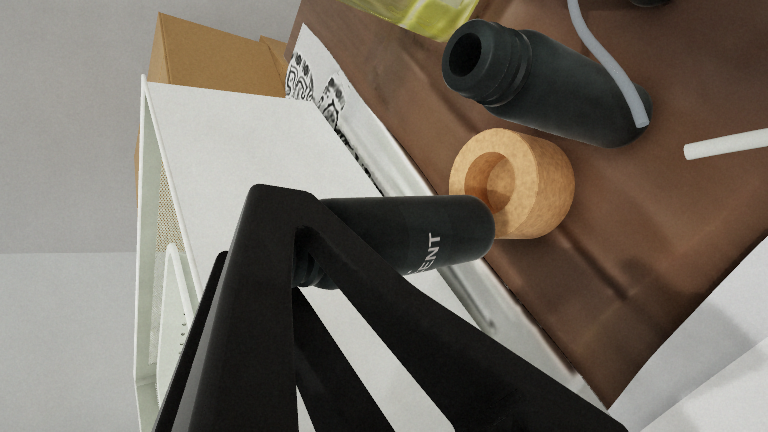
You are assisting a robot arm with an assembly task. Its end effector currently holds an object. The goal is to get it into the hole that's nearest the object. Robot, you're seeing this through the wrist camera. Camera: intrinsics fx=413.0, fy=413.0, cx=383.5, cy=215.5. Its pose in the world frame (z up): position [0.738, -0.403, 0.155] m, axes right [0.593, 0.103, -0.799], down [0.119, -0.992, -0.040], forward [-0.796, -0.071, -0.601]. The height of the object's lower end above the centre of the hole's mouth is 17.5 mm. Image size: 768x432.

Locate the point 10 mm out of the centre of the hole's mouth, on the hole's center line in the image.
(471, 181)

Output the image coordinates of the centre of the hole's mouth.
(488, 183)

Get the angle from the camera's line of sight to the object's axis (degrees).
36°

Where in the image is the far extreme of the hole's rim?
(464, 182)

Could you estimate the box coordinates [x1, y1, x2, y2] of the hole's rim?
[464, 151, 515, 214]

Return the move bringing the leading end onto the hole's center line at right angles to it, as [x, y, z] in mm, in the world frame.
[-8.2, 16.9, 0.0]

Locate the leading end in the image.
(468, 227)

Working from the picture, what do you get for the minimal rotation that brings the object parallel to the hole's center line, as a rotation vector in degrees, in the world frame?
[-4, -6, 0]

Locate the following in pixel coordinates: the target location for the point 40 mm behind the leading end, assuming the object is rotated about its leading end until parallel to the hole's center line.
(378, 224)

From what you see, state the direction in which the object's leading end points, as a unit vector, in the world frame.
[-0.11, 0.08, -0.99]

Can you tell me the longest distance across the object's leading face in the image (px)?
66 px

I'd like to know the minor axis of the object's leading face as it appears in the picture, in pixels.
54 px

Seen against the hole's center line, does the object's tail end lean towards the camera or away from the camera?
Towards

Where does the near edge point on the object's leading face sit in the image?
(497, 231)

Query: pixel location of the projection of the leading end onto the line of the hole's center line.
(457, 179)

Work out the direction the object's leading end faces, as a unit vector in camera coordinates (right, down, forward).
[0.73, -0.05, 0.68]

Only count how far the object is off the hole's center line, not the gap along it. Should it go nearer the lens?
No

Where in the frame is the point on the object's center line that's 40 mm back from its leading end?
(387, 237)

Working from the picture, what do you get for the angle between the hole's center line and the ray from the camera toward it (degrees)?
39°

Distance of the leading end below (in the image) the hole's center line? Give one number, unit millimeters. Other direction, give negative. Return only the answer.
17.1

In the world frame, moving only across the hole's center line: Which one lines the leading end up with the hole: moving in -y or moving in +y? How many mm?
+y, 16.9 mm

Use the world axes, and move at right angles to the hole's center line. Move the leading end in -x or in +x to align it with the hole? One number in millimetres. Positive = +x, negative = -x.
-8.2

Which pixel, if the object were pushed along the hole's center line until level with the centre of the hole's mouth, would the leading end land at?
(499, 228)

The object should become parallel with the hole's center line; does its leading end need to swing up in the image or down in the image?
Down

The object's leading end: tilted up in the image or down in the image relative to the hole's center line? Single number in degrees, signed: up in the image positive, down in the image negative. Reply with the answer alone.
5
